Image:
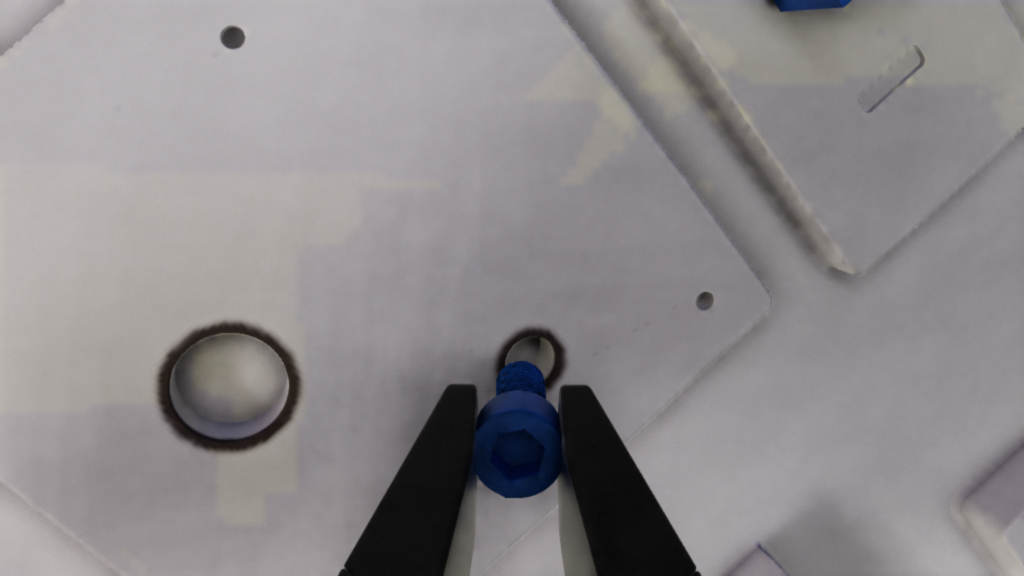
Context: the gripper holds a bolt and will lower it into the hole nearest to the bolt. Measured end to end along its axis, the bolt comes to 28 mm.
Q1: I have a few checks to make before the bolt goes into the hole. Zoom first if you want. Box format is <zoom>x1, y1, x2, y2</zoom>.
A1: <zoom>450, 290, 660, 500</zoom>
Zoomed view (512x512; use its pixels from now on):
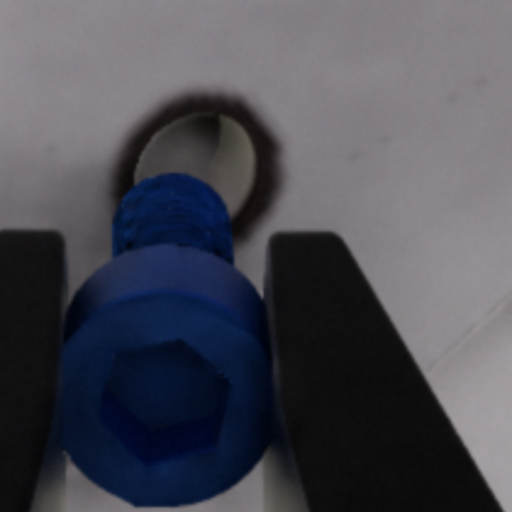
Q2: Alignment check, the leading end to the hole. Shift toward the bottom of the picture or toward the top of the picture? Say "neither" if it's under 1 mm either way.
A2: neither
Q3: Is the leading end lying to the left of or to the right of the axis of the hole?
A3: Left
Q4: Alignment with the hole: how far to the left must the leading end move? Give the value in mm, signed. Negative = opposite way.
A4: -4
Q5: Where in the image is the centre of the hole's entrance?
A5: [197, 179]
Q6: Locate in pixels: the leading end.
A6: [171, 227]
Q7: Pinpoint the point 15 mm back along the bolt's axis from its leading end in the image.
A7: [169, 311]
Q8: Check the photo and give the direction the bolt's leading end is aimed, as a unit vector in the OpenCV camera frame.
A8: [0.02, -0.23, 0.97]
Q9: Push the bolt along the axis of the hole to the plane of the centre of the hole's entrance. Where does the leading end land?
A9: [143, 190]
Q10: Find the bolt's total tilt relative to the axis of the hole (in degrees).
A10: 15.4
